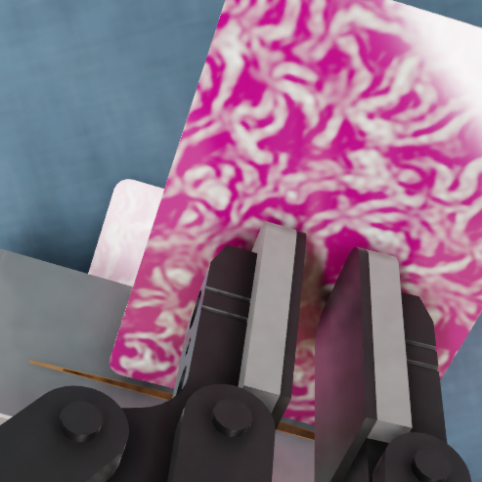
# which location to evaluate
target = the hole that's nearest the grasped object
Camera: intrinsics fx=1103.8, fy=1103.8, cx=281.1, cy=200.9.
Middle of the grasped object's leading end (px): [254, 409]
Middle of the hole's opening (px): [214, 408]
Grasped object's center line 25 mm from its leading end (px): [296, 320]
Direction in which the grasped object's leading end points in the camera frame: [-0.30, 0.73, 0.61]
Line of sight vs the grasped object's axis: 42°
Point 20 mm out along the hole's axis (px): [245, 337]
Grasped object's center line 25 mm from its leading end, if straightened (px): [297, 319]
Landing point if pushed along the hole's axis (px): [250, 418]

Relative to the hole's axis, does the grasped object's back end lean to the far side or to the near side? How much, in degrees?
1° to the near side
